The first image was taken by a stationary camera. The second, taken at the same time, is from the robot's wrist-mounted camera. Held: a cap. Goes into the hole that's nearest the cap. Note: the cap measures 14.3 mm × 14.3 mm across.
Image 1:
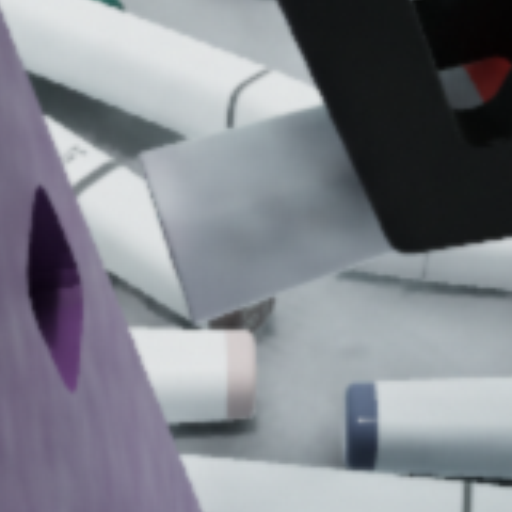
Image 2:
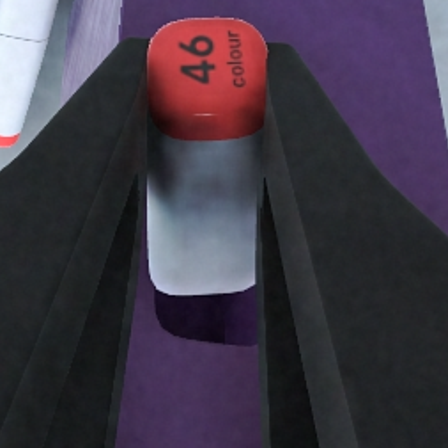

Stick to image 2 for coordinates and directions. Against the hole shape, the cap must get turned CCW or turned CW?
CW
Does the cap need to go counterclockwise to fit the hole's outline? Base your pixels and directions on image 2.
No
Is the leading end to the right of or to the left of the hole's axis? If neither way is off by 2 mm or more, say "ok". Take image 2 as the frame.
Left
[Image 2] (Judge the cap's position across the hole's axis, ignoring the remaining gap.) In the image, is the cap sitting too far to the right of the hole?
No
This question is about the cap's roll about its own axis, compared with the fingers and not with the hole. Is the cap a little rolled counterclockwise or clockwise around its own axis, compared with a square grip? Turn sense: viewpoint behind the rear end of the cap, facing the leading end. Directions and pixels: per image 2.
Counterclockwise
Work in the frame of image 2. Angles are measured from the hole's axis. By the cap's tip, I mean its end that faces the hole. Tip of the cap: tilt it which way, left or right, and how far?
15° to the left
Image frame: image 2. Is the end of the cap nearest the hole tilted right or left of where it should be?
right
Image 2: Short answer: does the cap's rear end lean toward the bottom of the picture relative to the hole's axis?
No
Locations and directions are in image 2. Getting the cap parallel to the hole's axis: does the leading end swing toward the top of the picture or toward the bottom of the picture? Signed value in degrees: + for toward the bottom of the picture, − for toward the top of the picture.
-2
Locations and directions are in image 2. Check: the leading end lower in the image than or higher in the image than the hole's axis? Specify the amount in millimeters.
0.3 mm higher
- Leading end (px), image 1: (165, 240)
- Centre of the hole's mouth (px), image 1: (56, 289)
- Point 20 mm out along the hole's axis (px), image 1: (262, 256)
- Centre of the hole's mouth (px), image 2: (213, 281)
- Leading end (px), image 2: (203, 241)
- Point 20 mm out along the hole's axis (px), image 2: (258, 212)
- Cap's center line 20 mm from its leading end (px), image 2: (205, 154)
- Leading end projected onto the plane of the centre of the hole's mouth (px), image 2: (182, 275)
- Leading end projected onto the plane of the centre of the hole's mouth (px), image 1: (60, 256)
